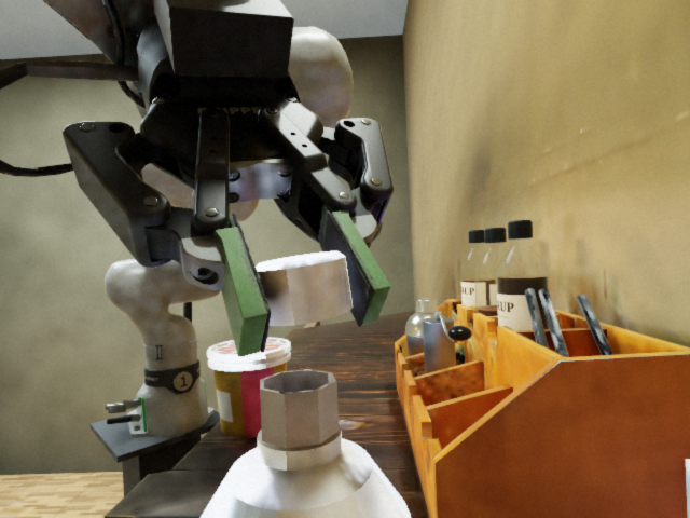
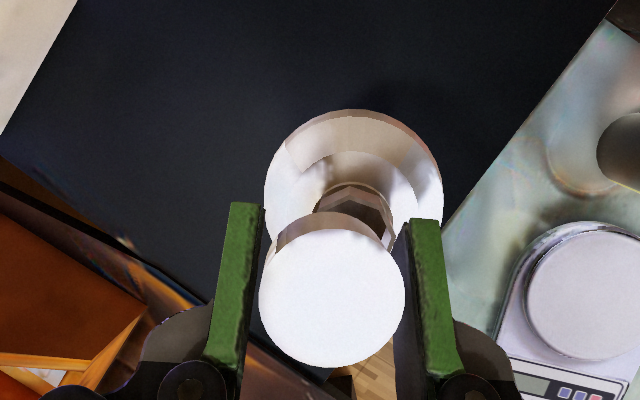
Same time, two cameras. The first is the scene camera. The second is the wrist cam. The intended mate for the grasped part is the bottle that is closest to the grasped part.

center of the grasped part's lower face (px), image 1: (307, 313)
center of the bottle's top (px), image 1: (298, 380)
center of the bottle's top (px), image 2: (350, 239)
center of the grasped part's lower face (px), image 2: (326, 272)
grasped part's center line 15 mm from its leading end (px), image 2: (331, 294)
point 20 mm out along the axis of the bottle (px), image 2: (350, 259)
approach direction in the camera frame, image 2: [0.07, -0.19, 0.98]
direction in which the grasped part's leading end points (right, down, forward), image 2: [-0.05, -0.18, 0.98]
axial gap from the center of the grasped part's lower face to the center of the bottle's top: 22.1 mm
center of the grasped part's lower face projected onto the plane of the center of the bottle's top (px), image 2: (330, 248)
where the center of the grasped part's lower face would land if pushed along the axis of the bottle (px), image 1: (310, 374)

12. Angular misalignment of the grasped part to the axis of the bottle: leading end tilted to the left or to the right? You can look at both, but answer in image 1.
right

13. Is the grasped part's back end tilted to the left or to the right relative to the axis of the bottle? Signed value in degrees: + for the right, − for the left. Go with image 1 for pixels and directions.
-6.2

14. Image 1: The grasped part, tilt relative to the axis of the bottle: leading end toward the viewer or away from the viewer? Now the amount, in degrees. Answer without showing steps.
3.4° away

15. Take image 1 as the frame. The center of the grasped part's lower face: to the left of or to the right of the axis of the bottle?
right

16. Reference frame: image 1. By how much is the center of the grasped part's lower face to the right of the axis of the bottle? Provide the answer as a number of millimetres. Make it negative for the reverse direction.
4.4

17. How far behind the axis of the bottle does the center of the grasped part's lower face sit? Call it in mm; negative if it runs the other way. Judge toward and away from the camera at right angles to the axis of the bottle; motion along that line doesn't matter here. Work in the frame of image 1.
5.3

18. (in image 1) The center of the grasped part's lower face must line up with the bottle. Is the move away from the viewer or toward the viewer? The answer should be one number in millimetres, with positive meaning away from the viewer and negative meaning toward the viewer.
-5.3
